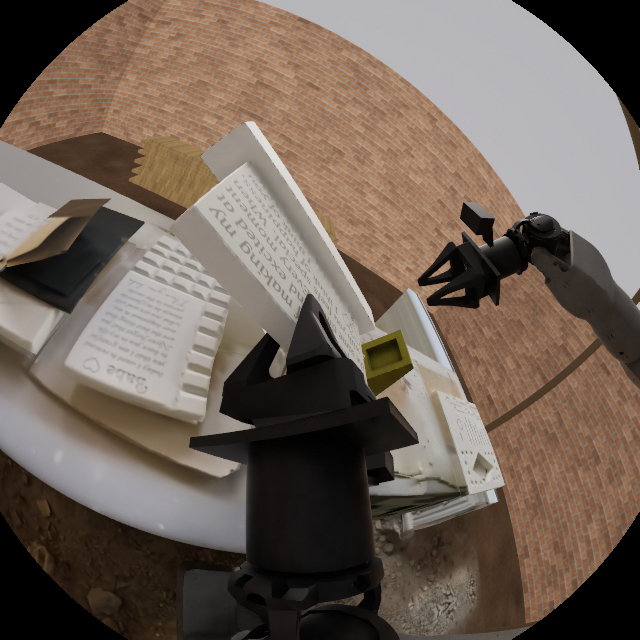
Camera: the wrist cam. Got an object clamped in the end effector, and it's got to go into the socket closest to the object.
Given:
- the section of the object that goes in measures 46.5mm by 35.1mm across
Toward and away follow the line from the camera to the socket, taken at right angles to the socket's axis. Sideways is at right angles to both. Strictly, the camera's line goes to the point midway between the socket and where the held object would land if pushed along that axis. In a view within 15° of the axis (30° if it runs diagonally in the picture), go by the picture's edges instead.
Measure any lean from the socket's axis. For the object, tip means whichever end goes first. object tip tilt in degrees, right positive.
-2.2

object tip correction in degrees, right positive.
2.2

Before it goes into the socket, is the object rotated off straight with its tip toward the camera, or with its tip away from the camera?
It's rotated with its tip toward the camera.

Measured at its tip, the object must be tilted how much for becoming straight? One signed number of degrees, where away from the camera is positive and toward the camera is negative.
+3.3°

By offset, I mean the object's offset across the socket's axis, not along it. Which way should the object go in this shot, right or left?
It should go right.

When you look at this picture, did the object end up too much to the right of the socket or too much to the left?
left
